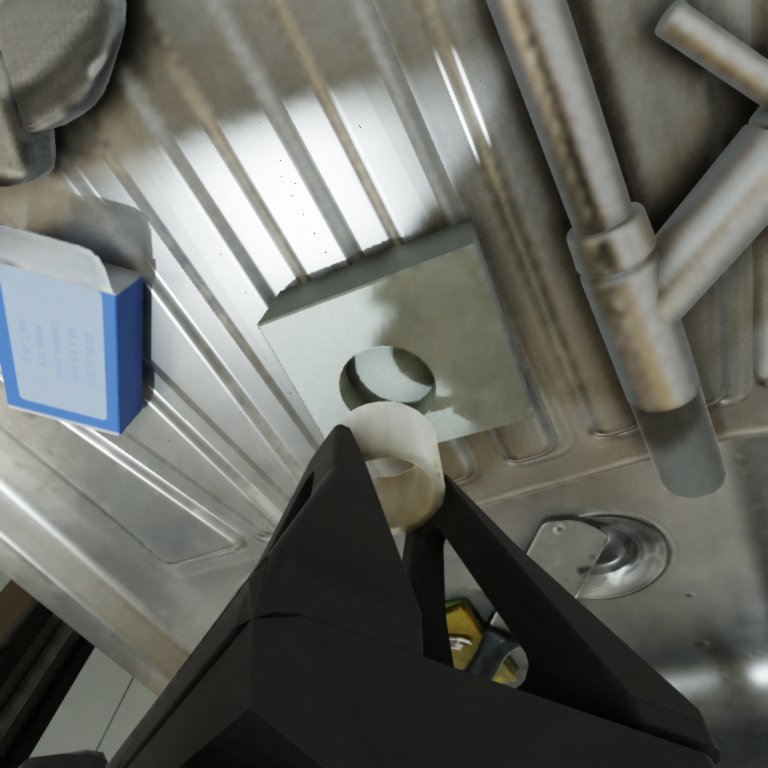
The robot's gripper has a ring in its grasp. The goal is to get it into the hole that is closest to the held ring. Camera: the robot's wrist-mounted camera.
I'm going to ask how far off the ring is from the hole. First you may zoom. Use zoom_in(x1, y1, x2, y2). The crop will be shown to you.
zoom_in(300, 300, 530, 530)
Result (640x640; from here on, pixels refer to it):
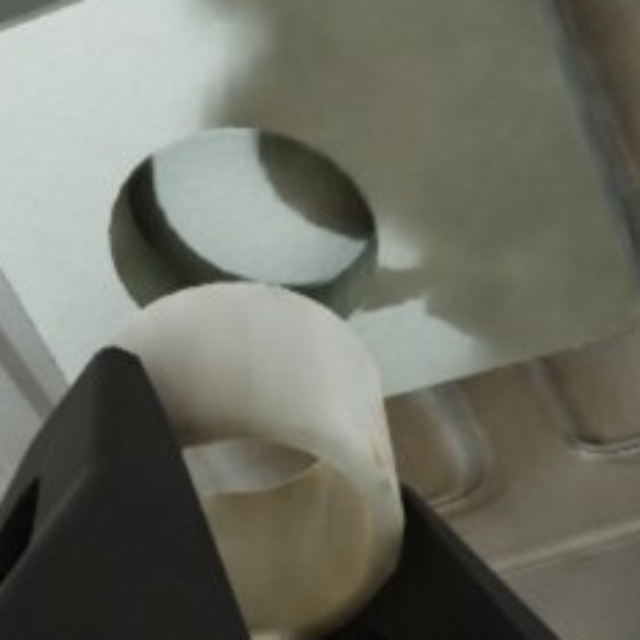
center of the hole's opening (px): (242, 247)
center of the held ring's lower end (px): (232, 399)
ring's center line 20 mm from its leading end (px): (239, 542)
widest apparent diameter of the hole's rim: 271 px
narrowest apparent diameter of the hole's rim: 225 px
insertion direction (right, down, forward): [0.11, -0.53, 0.84]
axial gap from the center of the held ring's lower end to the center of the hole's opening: 27.8 mm
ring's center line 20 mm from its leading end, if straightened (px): (209, 541)
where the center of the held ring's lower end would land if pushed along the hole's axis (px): (258, 249)
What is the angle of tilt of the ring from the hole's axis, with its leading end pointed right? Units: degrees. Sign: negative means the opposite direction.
-8
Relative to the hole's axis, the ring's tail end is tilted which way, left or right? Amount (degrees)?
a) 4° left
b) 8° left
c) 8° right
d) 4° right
c
